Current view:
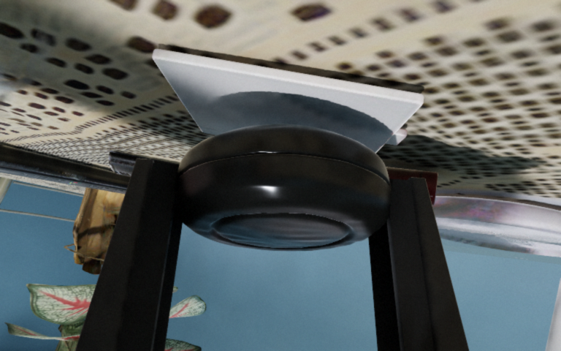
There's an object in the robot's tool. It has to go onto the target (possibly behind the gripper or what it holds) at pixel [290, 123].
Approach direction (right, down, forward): [0.18, -0.97, 0.17]
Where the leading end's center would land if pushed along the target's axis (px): (290, 122)
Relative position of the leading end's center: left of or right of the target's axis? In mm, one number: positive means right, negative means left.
0
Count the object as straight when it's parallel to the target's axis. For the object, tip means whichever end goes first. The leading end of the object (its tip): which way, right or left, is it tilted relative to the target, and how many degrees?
Left, 8°
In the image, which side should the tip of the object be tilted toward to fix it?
Right
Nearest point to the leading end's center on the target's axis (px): (284, 161)
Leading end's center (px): (283, 160)
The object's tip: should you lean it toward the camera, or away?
toward
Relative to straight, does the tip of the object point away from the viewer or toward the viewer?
away
